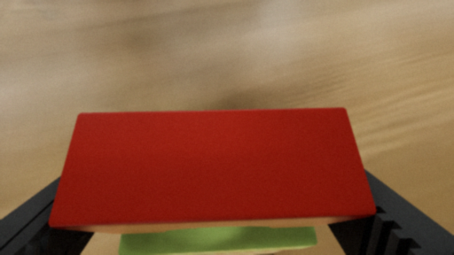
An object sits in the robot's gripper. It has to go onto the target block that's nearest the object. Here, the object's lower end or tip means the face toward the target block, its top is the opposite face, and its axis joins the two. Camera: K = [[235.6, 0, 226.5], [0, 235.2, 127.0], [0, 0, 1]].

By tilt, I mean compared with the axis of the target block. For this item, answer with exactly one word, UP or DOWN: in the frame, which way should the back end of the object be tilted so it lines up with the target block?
UP

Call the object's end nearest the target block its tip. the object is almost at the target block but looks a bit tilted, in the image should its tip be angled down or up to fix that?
its tip should be angled down.

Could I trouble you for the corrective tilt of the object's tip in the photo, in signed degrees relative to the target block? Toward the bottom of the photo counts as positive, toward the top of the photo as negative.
+5°

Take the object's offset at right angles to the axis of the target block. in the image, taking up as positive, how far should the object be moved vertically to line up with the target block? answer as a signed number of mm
-2 mm

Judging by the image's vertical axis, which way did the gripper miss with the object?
Up
